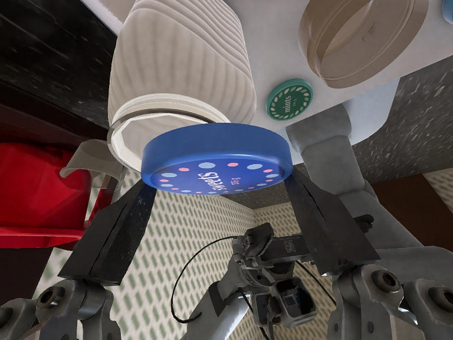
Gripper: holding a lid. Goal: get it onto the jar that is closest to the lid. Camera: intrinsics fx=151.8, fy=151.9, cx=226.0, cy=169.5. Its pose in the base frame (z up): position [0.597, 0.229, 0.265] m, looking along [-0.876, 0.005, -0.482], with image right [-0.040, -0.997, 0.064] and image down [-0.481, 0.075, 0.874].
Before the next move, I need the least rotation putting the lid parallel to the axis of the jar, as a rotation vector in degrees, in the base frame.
[0, 10, 0]

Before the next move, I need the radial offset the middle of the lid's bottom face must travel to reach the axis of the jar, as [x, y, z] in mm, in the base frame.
[-5.5, 28.2, 0.0]

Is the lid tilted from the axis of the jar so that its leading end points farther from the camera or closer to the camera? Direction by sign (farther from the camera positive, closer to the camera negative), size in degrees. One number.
-10.0

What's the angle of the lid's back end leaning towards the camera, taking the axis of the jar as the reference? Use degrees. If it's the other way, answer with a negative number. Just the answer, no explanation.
-10.0

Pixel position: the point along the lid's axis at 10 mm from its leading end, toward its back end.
[219, 178]

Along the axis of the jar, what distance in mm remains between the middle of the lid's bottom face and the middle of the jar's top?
10.1 mm

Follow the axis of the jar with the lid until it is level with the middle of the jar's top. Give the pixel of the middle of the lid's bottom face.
[217, 151]

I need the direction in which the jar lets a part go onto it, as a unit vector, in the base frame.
[0.00, 0.00, -1.00]

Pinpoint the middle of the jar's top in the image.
[179, 158]

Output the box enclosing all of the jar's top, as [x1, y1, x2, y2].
[106, 110, 238, 183]

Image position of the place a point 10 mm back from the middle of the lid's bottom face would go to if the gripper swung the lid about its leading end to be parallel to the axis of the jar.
[219, 177]

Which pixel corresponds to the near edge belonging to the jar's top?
[171, 109]

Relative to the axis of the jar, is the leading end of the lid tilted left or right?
left

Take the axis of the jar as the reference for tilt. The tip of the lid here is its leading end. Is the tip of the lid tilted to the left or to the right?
The tip is tilted to the left.

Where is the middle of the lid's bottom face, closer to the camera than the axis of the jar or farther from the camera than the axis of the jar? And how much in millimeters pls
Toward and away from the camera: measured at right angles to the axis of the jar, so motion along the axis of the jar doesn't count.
11.5 mm closer

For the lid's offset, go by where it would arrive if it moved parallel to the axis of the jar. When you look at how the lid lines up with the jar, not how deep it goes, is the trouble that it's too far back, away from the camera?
No

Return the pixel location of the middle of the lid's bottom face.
[218, 164]

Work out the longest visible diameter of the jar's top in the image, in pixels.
133

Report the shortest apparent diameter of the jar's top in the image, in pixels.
71

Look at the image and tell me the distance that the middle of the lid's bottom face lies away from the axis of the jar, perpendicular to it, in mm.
28.7
